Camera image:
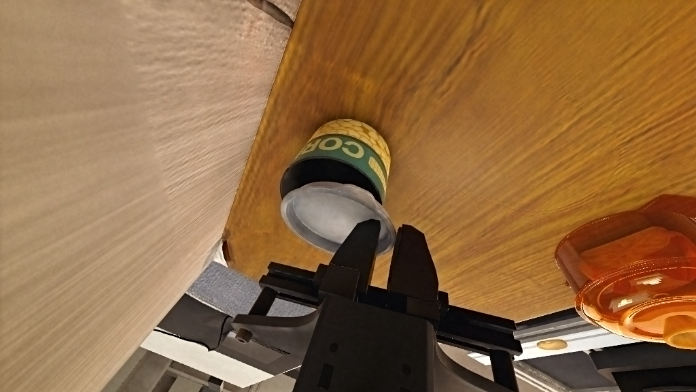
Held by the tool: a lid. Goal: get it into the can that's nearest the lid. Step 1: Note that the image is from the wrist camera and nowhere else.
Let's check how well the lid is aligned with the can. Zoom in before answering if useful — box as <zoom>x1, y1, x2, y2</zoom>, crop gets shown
<zoom>220, 100, 440, 320</zoom>
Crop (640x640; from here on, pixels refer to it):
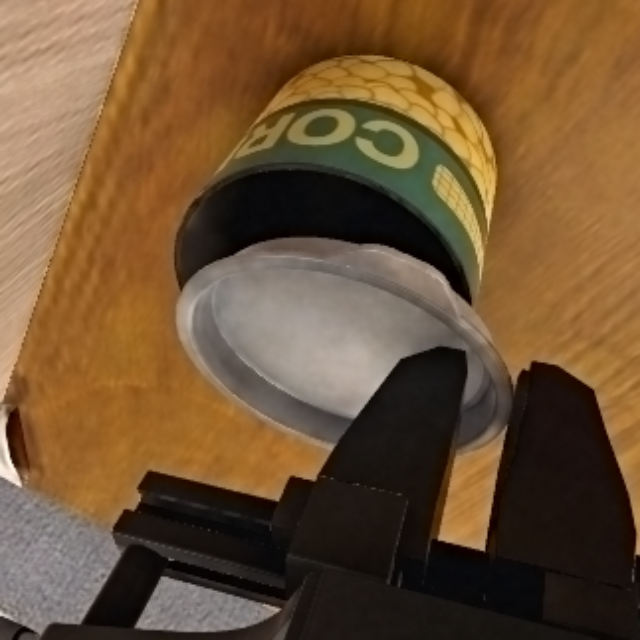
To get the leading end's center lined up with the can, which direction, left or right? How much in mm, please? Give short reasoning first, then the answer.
Leading end at (350, 341), can at (319, 299)
Gap along the axis ≈ 8.6 mm
Pushed straight in, it lands at (360, 313)
Its miss has a component of 43.4 px right
Scale that way ≈ 4.76 px/mm
Offset = 43.4 / 4.76 = 9.1 mm
So: Left, 9.1 mm
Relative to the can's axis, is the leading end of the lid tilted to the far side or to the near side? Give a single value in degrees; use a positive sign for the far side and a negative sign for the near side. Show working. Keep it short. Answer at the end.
If it were straight, the lid would be seen about 46° from end-on
It's seen about 57° from end-on
Its back end leans 57 - 46 = 11° to the far side, so its leading end points to the near side
So: -11
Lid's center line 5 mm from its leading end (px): (343, 361)
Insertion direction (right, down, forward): [0.22, -0.62, 0.76]
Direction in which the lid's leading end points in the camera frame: [0.26, -0.74, 0.62]
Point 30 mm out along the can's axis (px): (272, 407)
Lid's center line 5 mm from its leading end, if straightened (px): (344, 358)
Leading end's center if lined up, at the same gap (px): (307, 326)
